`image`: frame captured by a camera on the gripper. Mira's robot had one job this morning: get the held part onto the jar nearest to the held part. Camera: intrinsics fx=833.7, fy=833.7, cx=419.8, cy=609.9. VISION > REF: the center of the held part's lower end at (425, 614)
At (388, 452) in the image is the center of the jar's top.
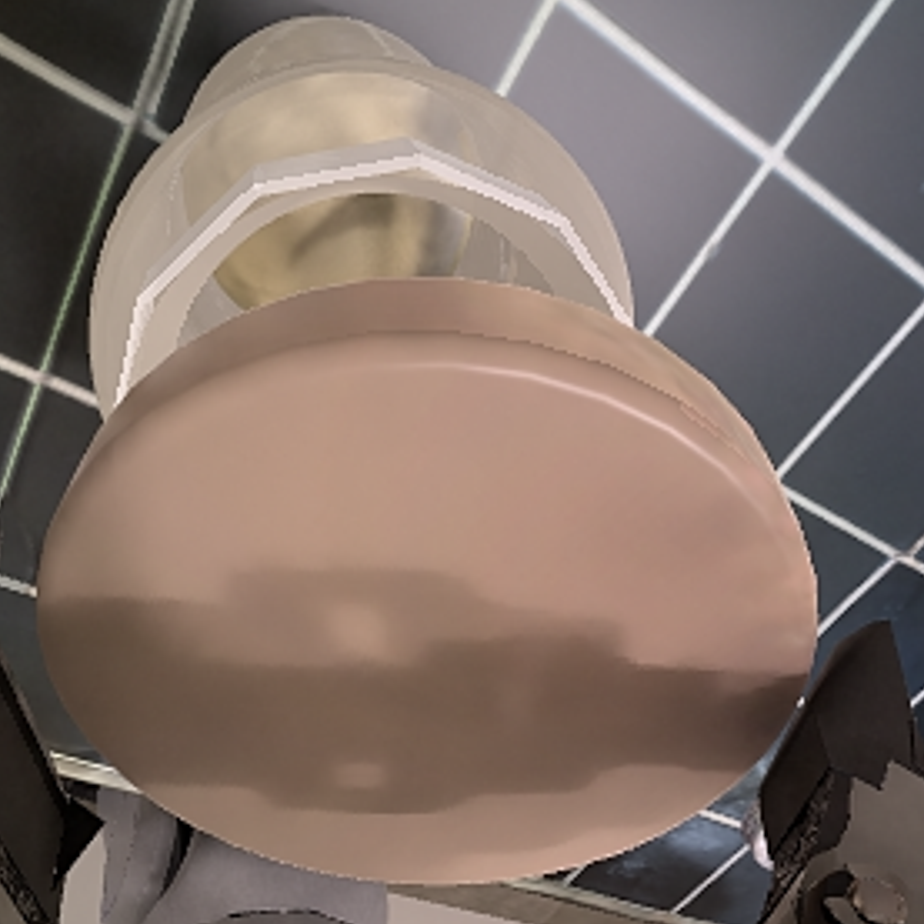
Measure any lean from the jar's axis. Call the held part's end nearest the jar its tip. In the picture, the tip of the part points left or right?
right
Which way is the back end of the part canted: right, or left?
It's canted left.
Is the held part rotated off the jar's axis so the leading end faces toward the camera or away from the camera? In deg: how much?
Toward, 5 deg
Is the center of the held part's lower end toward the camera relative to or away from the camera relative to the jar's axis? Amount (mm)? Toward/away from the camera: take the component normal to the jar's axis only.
Away, 23.2 mm
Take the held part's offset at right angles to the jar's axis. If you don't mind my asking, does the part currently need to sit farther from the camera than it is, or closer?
closer
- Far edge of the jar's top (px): (432, 648)
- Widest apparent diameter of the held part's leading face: 707 px
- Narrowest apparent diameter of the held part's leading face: 530 px
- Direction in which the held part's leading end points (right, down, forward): [0.03, -0.69, 0.73]
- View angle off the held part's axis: 44 deg
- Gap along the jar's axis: 10.2 mm
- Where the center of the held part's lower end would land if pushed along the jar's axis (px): (417, 576)
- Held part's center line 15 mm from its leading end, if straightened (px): (440, 677)
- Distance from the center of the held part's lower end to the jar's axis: 23.2 mm
